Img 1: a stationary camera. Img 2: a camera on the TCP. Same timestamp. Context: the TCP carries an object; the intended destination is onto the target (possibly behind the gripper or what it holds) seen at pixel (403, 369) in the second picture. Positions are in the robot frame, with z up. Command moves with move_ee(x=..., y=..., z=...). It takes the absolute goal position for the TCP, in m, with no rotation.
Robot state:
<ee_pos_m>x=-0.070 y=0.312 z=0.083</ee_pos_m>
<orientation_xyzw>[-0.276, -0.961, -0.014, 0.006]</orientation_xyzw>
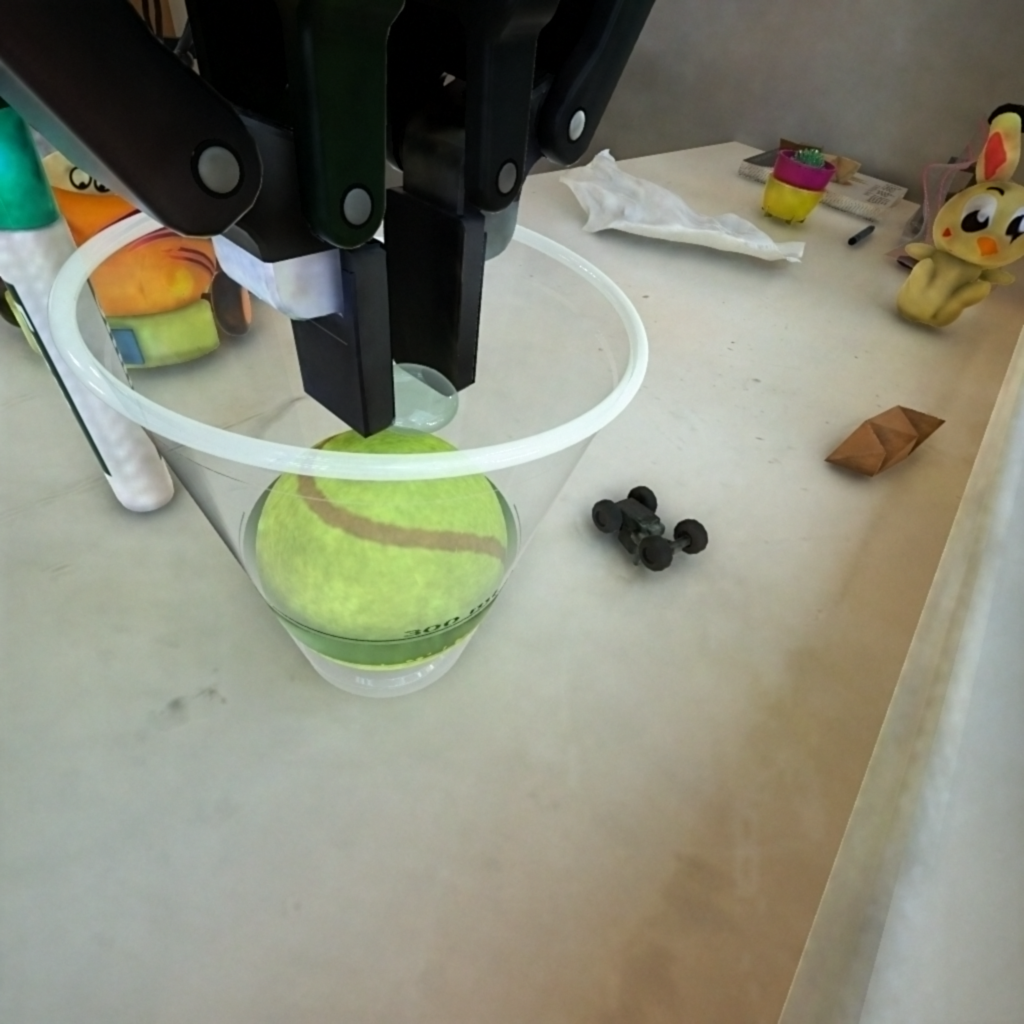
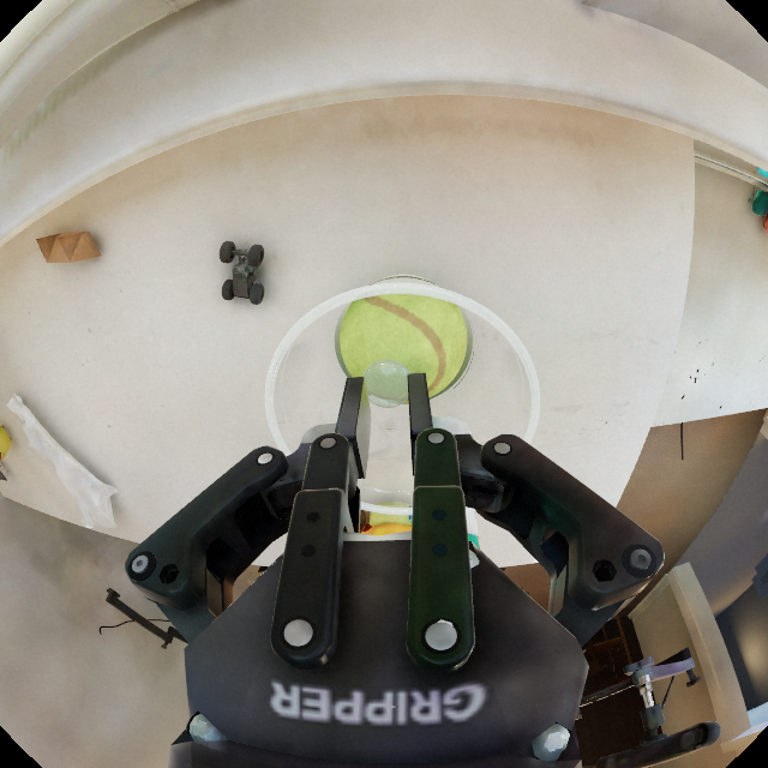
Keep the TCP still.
move_ee(x=-0.070, y=0.312, z=0.083)

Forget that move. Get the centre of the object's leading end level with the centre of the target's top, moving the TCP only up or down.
move_ee(x=-0.070, y=0.312, z=0.072)
